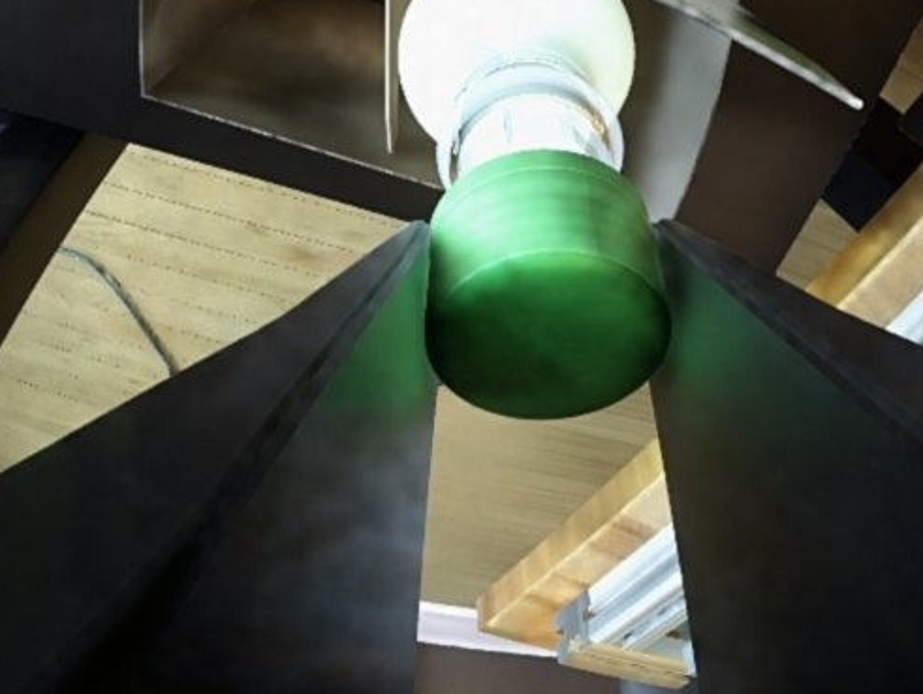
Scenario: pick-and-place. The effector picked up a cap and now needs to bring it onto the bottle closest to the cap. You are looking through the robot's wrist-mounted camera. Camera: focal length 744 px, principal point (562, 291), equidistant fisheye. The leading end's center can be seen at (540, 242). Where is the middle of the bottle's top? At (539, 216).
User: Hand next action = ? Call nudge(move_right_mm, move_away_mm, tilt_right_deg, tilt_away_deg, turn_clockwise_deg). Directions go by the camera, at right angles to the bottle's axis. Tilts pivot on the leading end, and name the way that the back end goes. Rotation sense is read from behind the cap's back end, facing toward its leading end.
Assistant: nudge(0.3, -0.7, 2, -9, 0)

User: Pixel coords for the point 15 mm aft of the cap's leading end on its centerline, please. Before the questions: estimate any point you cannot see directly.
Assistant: (548, 337)

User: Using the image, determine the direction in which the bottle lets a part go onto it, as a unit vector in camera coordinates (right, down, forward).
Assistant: [-0.09, -0.56, 0.82]

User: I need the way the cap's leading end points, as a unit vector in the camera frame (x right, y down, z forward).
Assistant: [-0.08, -0.68, 0.73]

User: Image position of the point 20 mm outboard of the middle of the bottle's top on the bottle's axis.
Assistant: (553, 315)

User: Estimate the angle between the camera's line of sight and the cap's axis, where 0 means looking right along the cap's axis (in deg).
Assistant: 39°

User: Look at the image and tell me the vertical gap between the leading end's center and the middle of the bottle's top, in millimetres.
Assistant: 4.8 mm

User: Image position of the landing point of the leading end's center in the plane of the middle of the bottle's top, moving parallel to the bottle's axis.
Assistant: (537, 222)

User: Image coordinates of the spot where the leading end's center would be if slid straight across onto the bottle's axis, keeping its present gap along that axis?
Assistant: (542, 236)
